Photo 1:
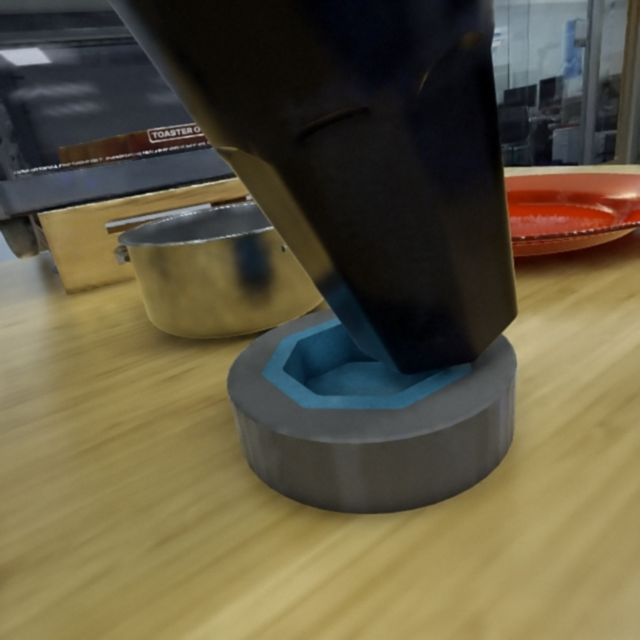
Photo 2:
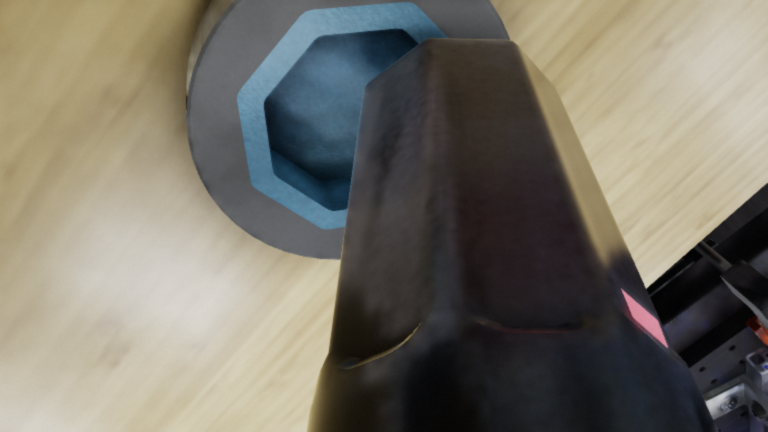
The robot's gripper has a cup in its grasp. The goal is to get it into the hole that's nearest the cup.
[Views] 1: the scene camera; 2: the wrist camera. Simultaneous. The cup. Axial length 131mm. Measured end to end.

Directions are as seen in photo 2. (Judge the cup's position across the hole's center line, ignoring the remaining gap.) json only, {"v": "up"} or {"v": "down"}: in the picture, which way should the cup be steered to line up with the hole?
{"v": "down"}
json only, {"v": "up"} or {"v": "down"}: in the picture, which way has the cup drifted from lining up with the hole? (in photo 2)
{"v": "up"}
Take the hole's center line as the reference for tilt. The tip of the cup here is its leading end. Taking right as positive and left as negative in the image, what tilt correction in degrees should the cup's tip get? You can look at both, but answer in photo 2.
-14°
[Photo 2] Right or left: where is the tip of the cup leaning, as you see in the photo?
right
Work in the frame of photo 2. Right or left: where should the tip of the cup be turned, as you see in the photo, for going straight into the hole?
left
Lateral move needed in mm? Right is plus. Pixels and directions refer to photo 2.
-23.0 mm
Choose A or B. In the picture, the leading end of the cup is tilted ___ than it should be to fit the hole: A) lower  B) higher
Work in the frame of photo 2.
B
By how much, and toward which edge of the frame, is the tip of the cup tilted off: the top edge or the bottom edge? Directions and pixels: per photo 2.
19° toward the top edge
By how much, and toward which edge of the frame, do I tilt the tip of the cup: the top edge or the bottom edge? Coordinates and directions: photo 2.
19° toward the bottom edge
